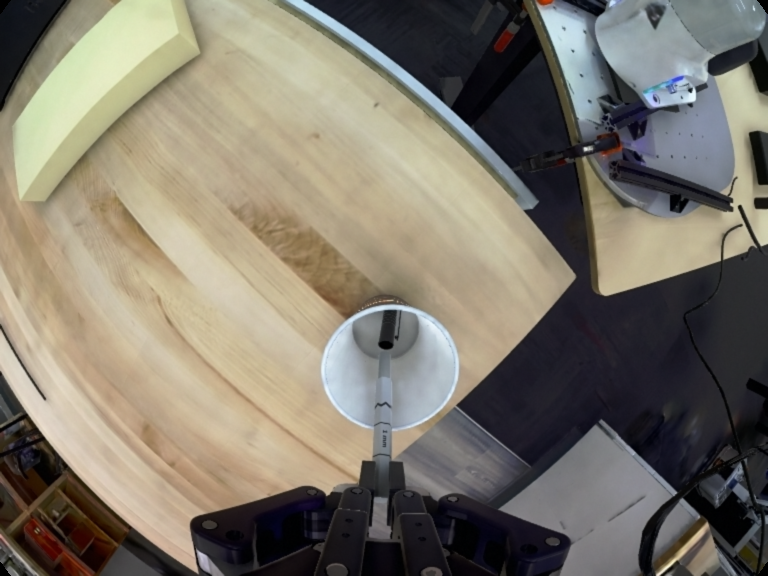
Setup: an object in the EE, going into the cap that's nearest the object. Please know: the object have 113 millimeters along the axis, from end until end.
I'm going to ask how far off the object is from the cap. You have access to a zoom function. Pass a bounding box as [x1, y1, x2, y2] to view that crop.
[340, 310, 440, 410]
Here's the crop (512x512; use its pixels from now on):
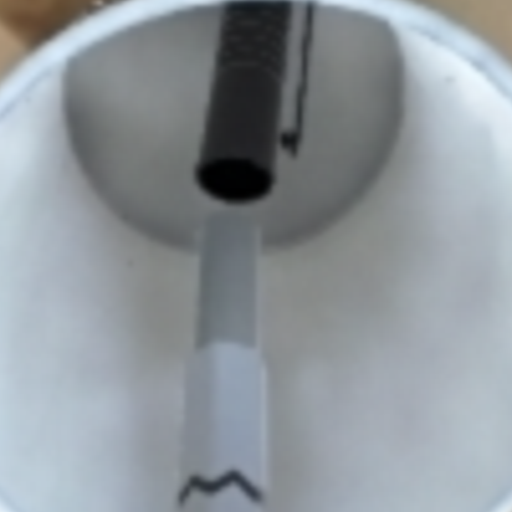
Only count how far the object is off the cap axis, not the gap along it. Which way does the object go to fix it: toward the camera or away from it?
Away from the camera, 2 mm.
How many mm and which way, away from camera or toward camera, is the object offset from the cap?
2 mm toward the camera.
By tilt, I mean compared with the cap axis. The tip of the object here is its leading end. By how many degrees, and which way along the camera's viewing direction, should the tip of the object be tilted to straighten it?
9° toward the camera
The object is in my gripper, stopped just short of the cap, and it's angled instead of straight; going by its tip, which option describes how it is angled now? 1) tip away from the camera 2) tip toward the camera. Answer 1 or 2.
1
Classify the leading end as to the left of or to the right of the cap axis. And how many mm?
0 mm
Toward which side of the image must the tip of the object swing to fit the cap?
Right
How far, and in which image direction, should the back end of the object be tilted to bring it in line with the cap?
4° to the left
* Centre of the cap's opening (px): (234, 179)
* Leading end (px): (229, 232)
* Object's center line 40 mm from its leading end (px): (223, 443)
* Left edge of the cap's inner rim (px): (200, 174)
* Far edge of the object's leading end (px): (226, 253)
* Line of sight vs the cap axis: 51°
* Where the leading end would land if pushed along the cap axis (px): (237, 171)
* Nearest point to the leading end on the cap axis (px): (226, 240)
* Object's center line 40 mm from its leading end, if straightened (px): (196, 468)
